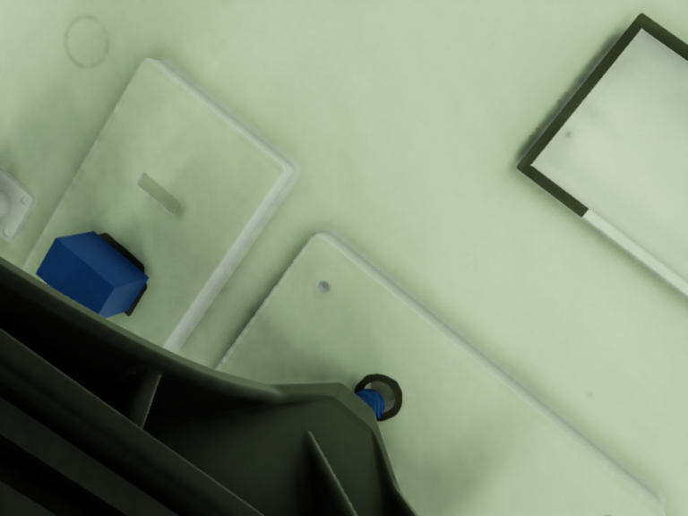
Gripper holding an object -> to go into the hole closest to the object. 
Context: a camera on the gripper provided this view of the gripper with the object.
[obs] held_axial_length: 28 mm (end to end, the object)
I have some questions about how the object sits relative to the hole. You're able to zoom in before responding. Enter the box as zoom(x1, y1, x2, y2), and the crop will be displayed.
zoom(300, 360, 400, 460)
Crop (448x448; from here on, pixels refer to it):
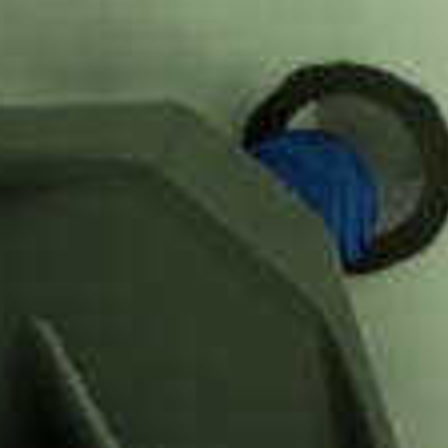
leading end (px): [310, 199]
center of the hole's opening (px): [349, 168]
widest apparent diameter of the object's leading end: 148 px
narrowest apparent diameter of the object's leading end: 132 px
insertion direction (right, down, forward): [0.27, -0.15, 0.95]
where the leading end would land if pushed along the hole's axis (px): [315, 193]
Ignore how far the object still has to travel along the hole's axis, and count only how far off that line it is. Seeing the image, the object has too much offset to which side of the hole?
The left
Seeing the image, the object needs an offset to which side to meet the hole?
The right
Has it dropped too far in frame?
Yes
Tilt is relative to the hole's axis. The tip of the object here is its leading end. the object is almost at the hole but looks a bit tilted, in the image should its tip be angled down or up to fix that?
its tip should be angled up.
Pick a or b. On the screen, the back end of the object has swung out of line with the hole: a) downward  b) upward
b
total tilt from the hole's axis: 10 degrees
